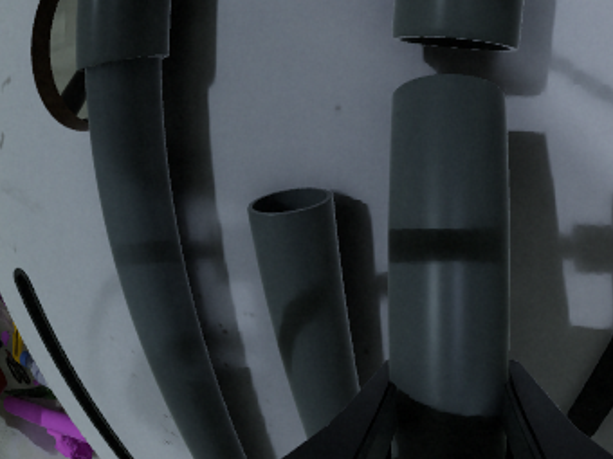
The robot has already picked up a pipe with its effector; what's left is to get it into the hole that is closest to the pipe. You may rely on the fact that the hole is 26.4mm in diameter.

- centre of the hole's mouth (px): (455, 42)
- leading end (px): (448, 99)
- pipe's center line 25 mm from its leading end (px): (448, 203)
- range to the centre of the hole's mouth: 10.8 cm
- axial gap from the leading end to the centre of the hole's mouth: 0.0144 m
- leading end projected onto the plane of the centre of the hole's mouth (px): (454, 39)
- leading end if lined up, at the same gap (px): (450, 97)
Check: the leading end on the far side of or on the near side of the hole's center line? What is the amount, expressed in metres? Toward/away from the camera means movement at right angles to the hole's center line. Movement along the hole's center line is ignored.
Hard to tell from this view: somewhere between 0.0280 m to the near side and 0.0040 m to the near side. A closer look or another angle would help.
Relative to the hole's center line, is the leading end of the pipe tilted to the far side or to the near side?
far side
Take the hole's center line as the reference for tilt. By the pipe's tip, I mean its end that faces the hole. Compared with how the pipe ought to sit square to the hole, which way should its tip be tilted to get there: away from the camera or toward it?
Toward it
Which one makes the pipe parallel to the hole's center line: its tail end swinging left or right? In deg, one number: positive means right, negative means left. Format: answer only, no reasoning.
-5
